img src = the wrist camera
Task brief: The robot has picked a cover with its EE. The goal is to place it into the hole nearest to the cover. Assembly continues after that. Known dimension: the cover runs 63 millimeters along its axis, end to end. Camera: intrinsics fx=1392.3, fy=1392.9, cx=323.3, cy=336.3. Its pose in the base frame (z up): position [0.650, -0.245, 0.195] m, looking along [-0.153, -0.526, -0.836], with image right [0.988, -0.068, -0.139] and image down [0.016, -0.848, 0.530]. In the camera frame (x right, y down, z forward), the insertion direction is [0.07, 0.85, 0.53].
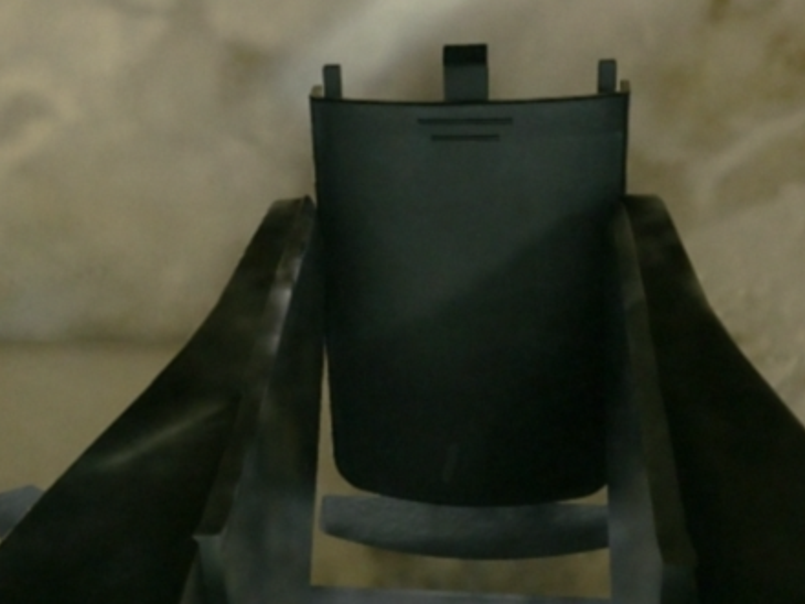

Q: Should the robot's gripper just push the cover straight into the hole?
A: No. Swing the cover's back end 6 degrees nearer to the camera, pivoting on its leading end. Shift the cover 1.5 mm nearer to the camera. Then guide it straight in.

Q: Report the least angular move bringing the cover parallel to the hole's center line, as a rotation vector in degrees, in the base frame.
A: [6, 0, 0]

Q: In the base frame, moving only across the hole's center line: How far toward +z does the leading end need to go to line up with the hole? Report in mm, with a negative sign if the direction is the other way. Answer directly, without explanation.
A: +1.5

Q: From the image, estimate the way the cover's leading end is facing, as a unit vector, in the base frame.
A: [0.01, -1.00, 0.10]

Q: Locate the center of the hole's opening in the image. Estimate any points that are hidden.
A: [470, 528]

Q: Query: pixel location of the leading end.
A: [473, 495]

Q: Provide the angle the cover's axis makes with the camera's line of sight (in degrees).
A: 57

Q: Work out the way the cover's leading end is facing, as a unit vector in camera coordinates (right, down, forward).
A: [0.06, 0.90, 0.44]

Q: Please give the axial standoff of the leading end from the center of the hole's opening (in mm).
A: 4.6

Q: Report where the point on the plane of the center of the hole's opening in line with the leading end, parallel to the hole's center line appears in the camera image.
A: [473, 521]

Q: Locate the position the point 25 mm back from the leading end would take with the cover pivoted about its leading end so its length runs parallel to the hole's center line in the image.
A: [470, 340]
